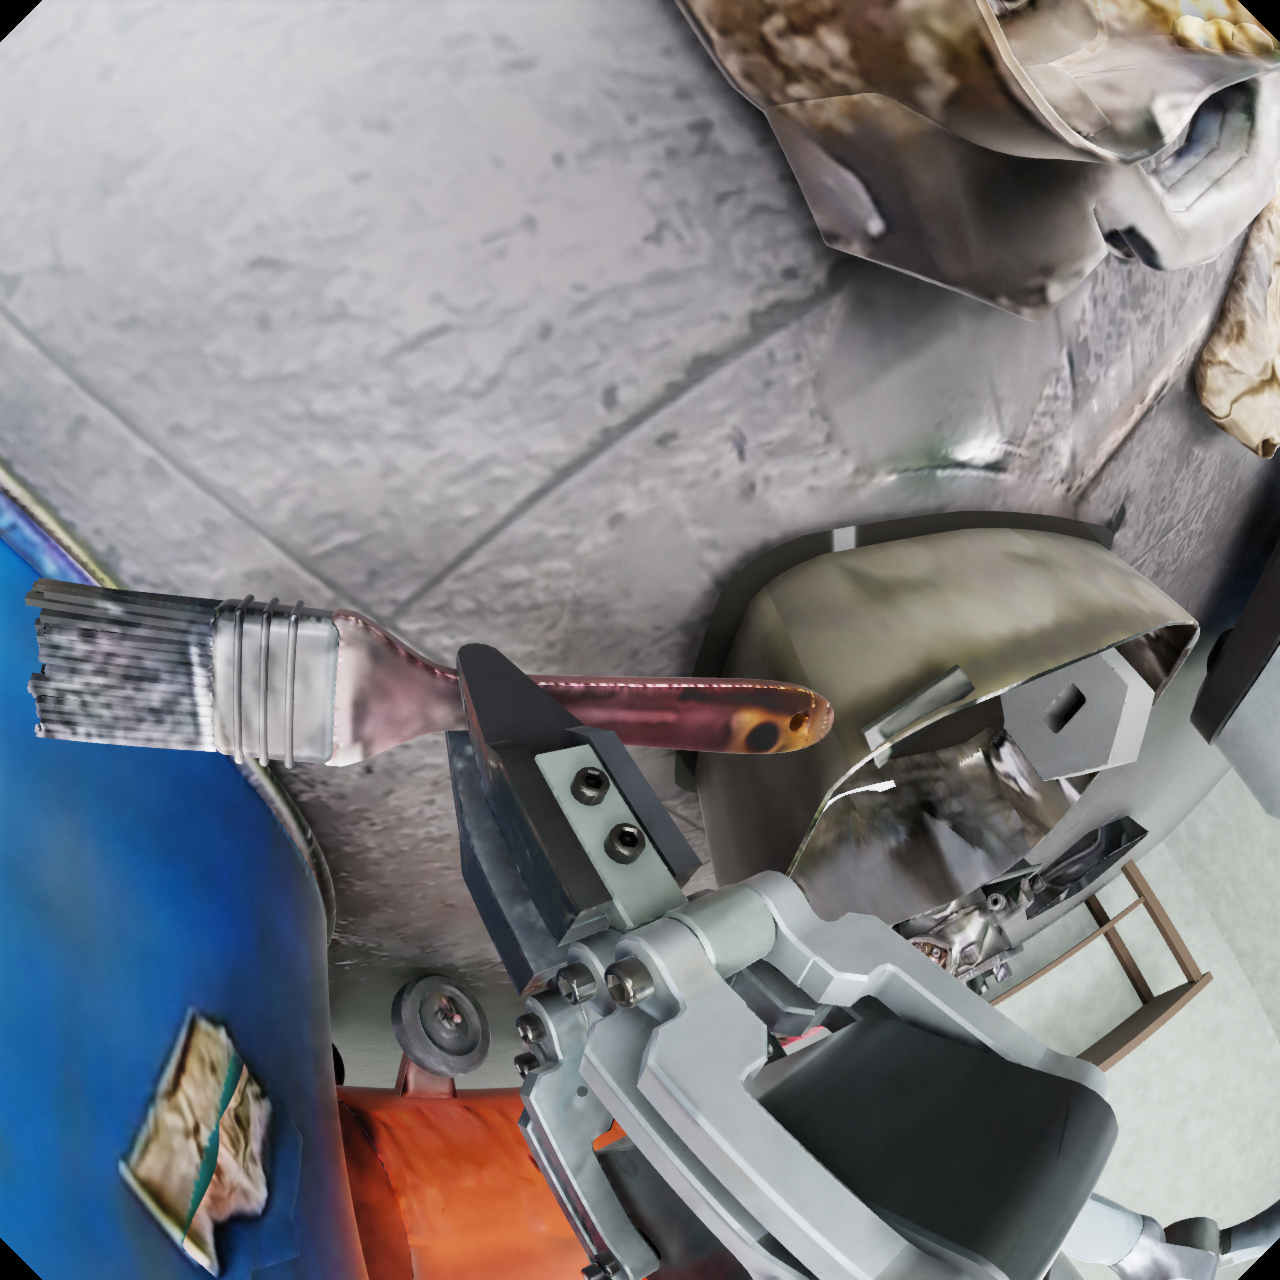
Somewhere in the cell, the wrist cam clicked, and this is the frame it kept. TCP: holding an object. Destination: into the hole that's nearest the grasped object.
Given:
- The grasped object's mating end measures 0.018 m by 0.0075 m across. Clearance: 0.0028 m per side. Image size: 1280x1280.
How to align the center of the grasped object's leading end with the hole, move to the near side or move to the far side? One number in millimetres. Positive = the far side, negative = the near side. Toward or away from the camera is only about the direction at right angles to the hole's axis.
0.4
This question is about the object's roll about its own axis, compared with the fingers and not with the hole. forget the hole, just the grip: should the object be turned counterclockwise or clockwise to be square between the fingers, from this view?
clockwise
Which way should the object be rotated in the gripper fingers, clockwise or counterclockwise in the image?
Clockwise
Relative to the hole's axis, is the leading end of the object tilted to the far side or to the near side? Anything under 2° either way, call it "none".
none
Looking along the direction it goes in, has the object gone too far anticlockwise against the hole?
Yes
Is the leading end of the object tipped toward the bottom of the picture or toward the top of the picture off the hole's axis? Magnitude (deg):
Up, 1°
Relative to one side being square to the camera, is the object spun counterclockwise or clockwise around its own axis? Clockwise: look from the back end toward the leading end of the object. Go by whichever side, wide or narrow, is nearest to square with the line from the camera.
Clockwise
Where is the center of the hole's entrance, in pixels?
(1063, 708)
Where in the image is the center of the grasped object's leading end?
(826, 719)
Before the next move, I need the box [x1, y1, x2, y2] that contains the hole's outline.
[1039, 679, 1087, 735]
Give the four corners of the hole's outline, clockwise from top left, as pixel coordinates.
(1070, 679), (1087, 699), (1055, 735), (1039, 716)
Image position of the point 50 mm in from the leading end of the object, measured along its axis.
(666, 713)
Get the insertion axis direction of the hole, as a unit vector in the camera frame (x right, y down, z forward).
[0.89, 0.12, 0.45]
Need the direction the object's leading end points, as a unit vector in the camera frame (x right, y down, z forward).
[0.89, 0.10, 0.45]
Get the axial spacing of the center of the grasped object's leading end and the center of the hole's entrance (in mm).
163.4 mm
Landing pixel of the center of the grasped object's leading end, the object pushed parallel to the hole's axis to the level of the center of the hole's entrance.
(1062, 729)
